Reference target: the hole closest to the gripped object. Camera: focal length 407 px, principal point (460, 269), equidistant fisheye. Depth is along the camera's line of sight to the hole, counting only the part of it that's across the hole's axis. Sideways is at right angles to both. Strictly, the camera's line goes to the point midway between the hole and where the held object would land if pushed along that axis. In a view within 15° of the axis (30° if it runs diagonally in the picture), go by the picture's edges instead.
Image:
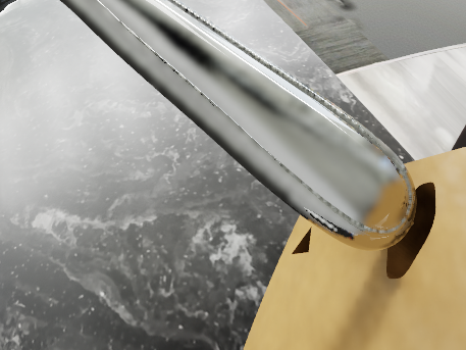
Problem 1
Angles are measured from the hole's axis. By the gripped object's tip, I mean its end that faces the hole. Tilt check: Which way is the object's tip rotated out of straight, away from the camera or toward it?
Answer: The tip is rotated 9.3° toward the camera.

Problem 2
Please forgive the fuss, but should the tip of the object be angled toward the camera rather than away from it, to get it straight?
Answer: No
